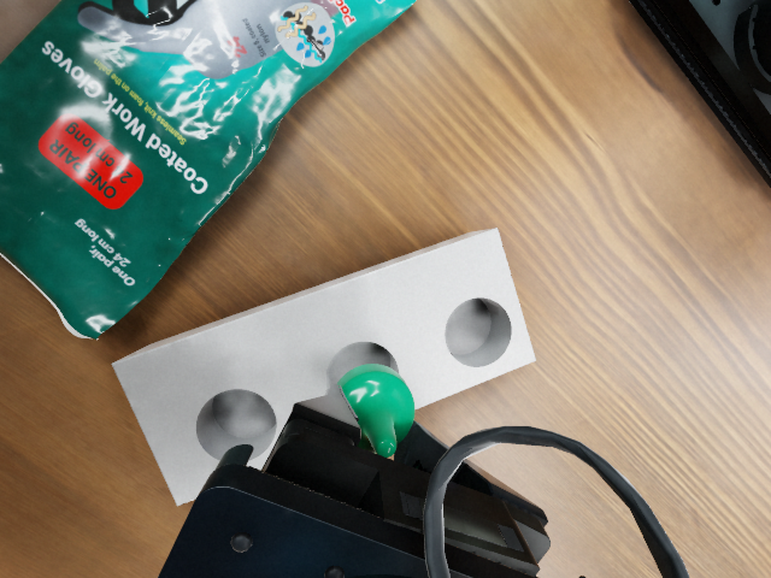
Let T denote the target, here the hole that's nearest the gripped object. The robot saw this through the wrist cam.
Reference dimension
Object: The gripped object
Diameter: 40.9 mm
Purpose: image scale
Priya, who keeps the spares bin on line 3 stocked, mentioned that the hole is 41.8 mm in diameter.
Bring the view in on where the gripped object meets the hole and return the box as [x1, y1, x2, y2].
[260, 320, 450, 510]
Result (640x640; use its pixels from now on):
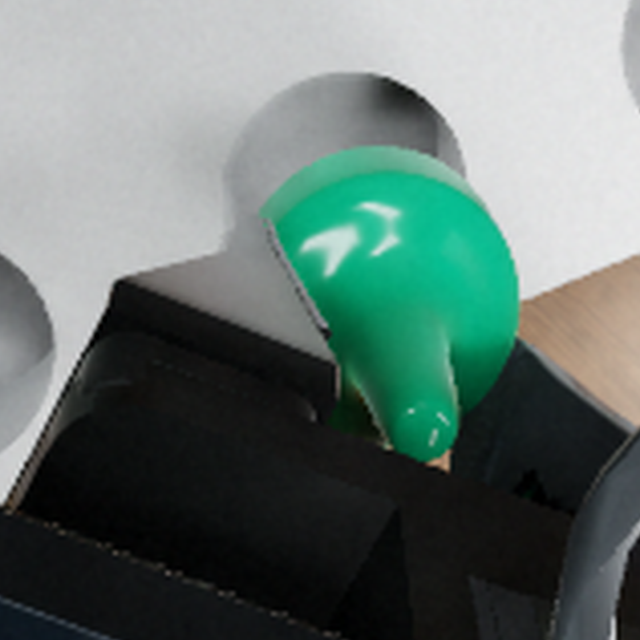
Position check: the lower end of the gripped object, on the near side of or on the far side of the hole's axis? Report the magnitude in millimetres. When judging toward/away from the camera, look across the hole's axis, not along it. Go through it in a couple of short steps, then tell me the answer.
Leading end at (372, 278), hole at (345, 192)
Gap along the axis ≈ 22.6 mm
Pushed straight in, it lands at (356, 226)
Its miss has a component of 34.8 px to the far side
Scale that way ≈ 5.68 px/mm
Offset = 34.8 / 5.68 = 6.1 mm
Final answer: far side, 6.1 mm
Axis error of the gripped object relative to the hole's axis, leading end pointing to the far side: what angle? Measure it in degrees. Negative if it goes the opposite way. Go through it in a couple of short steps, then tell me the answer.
If it were straight, the gripped object would be seen about 23° from end-on
It's seen about 22° from end-on
Its tail end leans 23 - 22 = 1° to the near side, so its leading end points to the far side
Final answer: 1
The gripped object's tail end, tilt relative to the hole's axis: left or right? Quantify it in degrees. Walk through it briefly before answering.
Leading end at (372, 278)
30 mm back along its center line: (400, 365)
If it were straight, that would be at (399, 371)
The difference has a component of 2.8 px right
At about 7.9 px/mm, that's 2.8 / 7.9 = 0.4 mm
Its tail end leans asin(0.4 / 30) = 1° that way, so its leading end points left
Final answer: right, 1°
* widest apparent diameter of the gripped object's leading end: 274 px
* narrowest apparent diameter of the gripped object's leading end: 256 px
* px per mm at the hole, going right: 6.0
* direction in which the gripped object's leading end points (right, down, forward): [-0.16, -0.06, 0.98]
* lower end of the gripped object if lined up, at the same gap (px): (359, 241)
